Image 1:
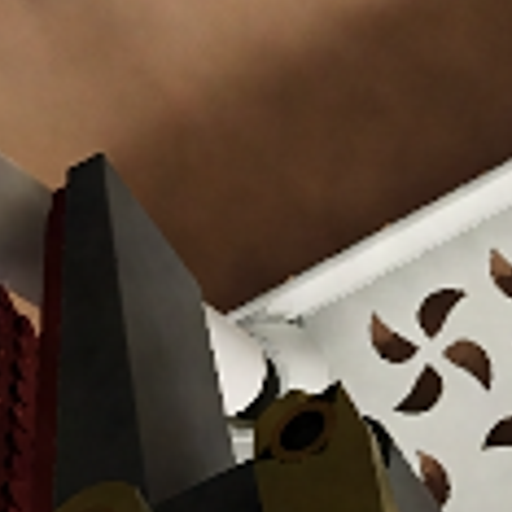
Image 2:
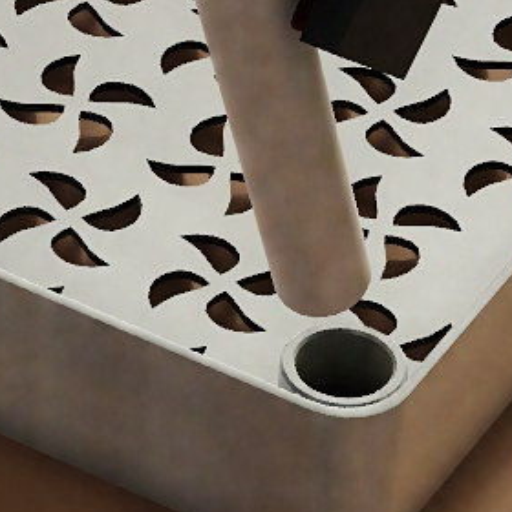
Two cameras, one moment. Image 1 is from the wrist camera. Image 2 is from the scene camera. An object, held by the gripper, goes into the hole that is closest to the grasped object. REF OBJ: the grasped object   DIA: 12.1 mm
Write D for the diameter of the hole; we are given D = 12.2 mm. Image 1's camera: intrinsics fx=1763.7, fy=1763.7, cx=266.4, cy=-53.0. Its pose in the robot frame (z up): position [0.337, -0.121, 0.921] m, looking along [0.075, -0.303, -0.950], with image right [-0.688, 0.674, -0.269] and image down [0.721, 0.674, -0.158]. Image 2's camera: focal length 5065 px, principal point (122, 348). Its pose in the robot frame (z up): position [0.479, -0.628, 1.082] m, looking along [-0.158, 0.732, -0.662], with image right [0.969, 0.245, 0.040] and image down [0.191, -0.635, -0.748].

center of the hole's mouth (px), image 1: (237, 385)
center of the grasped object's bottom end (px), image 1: (226, 373)
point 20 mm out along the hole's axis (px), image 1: (196, 396)
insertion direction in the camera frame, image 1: [0.27, 0.16, 0.95]
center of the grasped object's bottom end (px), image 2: (322, 276)
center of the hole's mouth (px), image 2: (344, 363)
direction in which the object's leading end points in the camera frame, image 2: [0.17, 0.51, 0.84]
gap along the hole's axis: 14 mm
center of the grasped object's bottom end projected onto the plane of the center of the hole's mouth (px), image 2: (315, 359)
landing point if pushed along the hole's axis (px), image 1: (253, 366)
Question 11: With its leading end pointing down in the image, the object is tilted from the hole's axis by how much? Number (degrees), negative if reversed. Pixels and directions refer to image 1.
+21
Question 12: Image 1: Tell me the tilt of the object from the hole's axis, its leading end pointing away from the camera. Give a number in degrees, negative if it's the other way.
-3
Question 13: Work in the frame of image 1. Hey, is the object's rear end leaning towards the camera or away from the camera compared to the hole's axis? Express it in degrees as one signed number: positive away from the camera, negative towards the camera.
+3
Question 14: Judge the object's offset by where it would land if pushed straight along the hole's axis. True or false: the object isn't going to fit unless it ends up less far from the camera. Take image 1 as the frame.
False
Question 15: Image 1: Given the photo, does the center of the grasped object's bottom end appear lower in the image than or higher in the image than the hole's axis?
higher
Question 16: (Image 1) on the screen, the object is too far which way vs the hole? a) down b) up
b
